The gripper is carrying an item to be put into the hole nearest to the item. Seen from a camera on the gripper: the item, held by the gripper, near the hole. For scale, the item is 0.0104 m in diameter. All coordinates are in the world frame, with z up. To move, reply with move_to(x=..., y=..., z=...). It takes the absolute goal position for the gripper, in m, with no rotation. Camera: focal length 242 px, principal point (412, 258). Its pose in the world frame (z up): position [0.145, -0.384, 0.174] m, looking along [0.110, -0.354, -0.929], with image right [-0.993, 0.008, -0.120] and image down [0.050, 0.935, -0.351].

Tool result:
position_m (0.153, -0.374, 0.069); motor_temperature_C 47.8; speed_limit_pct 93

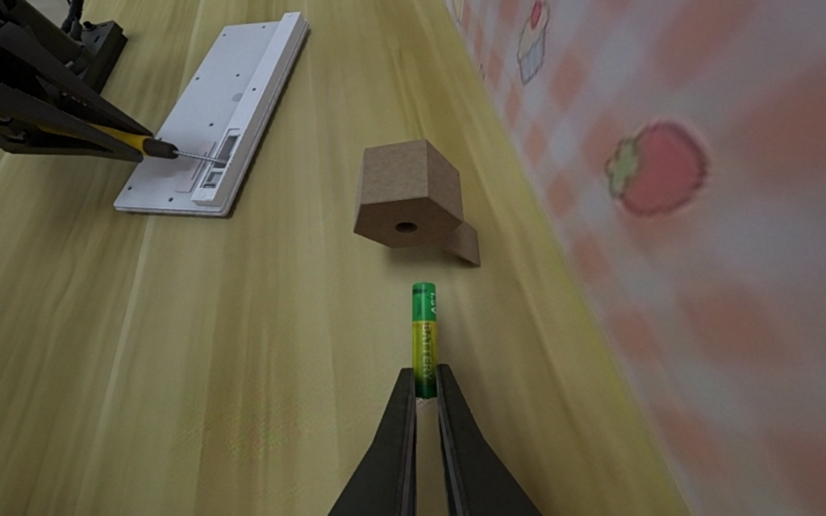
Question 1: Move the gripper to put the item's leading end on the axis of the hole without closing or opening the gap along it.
move_to(x=0.161, y=-0.374, z=0.068)
